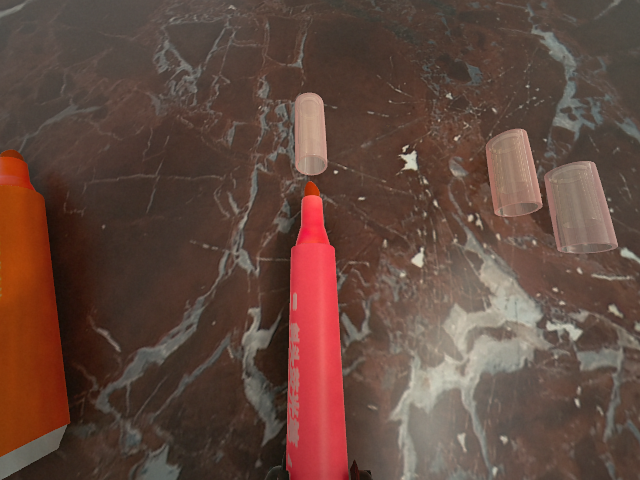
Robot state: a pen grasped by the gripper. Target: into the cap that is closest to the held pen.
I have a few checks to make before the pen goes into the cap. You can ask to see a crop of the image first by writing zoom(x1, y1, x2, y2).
zoom(250, 100, 430, 280)
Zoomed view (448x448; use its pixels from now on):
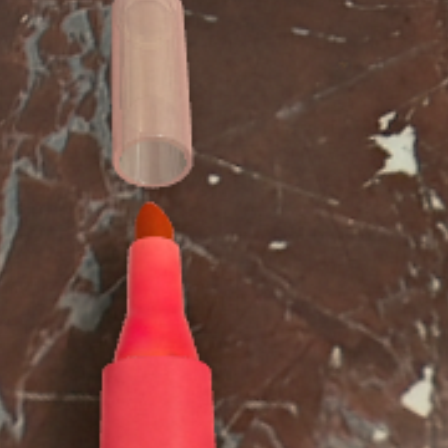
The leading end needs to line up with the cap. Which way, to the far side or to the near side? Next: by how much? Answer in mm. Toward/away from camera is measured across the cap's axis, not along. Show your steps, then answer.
Leading end at (153, 211), cap at (152, 163)
Gap along the axis ≈ 15.0 mm
Pushed straight in, it lands at (150, 131)
Its miss has a component of 32.4 px to the near side
Scale that way ≈ 4.0 px/mm
Offset = 32.4 / 4.0 = 8.1 mm
Final answer: Far side, 8.1 mm
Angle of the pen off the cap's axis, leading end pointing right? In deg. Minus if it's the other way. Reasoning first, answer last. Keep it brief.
Leading end at (153, 211)
30 mm back along its center line: (157, 399)
If it were straight, that would be at (160, 401)
The difference has a component of 3.0 px left
At about 7.39 px/mm, that's 3.0 / 7.39 = 0.4 mm
Its rear end leans asin(0.4 / 30) = 1° that way, so its leading end points right
Final answer: 1
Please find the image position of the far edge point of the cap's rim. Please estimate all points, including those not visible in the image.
(153, 183)
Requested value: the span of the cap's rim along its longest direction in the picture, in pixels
63 px
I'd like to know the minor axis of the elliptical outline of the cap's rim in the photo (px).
41 px
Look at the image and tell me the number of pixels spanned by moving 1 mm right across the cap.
5.6
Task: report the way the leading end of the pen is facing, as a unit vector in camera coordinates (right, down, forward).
[-0.03, -0.94, 0.35]
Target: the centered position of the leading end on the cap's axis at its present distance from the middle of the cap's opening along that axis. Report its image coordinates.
(155, 237)
